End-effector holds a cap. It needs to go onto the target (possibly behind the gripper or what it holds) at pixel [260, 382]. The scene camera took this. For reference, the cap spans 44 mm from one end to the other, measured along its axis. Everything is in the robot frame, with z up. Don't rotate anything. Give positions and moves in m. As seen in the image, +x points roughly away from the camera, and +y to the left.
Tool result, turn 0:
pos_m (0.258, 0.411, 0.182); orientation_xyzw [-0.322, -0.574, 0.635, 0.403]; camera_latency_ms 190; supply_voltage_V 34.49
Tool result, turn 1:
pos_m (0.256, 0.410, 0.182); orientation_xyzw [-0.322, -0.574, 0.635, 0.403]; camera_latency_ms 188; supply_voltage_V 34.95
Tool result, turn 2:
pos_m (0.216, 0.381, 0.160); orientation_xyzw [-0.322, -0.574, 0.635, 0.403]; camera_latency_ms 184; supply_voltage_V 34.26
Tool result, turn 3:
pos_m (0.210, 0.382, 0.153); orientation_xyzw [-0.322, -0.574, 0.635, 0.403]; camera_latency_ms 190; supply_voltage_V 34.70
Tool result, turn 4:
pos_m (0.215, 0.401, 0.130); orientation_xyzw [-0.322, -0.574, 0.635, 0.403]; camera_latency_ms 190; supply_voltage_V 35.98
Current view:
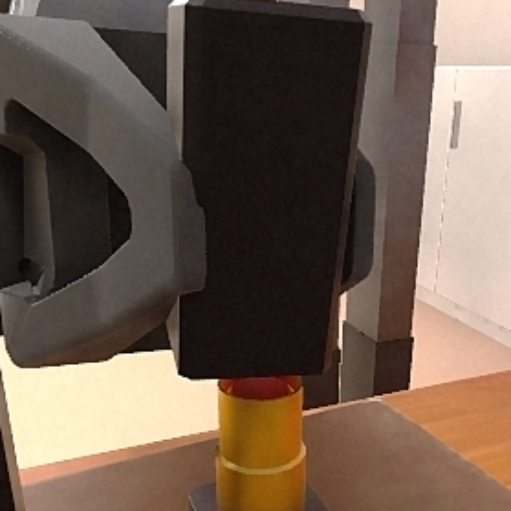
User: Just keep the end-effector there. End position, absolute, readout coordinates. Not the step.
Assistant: (0.215, 0.401, 0.130)

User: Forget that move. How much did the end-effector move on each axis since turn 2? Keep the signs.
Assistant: (-0.001, 0.020, -0.030)
